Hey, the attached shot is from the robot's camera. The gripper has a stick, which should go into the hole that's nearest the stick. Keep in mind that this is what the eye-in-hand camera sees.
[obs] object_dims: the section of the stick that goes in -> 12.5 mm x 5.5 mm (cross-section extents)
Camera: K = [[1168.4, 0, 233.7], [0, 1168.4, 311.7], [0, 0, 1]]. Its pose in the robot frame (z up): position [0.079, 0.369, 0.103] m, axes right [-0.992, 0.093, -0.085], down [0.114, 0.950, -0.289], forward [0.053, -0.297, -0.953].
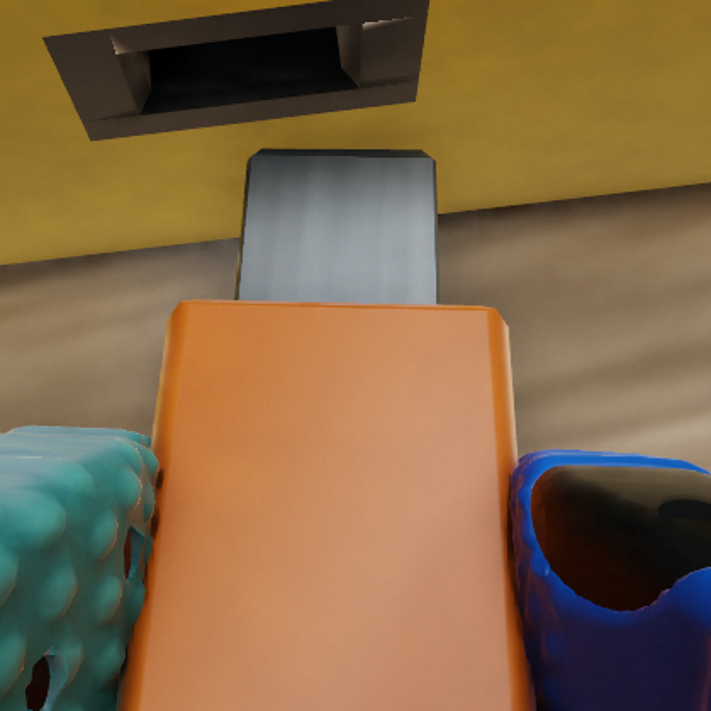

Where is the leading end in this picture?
(341, 168)
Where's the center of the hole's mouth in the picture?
(243, 71)
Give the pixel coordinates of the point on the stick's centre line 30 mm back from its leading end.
(328, 579)
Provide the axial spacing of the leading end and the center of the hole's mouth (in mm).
6 mm
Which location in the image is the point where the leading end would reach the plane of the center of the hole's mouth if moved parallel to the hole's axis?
(330, 91)
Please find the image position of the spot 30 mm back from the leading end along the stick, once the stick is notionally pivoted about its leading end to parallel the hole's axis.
(400, 614)
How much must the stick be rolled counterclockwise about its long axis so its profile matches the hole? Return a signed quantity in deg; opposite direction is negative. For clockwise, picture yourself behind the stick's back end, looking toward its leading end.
+1.1
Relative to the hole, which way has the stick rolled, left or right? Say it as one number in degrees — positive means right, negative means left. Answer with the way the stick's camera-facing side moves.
+1.1
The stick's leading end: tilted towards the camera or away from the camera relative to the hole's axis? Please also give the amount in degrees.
away, 19.0°
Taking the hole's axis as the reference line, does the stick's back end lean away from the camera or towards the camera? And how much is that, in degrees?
towards, 19.0°
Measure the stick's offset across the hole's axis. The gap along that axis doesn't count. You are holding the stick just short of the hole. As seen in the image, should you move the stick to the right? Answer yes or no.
No
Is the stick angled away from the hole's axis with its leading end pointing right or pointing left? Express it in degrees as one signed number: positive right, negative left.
+7.6
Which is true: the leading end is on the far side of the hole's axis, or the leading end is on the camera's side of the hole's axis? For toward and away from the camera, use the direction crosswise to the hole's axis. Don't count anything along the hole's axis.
far side
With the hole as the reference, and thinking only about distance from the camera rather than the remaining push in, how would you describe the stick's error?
Further from the camera than the target
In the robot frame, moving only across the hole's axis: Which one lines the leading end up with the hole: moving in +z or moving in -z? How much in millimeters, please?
+z, 4 mm
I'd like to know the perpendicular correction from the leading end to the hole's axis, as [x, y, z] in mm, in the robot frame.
[5.8, 0.0, 4.3]
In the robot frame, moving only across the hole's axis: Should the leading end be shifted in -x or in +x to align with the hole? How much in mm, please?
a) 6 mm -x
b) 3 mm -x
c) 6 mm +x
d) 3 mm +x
c
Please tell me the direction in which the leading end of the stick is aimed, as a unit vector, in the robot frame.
[-0.14, -0.94, -0.32]
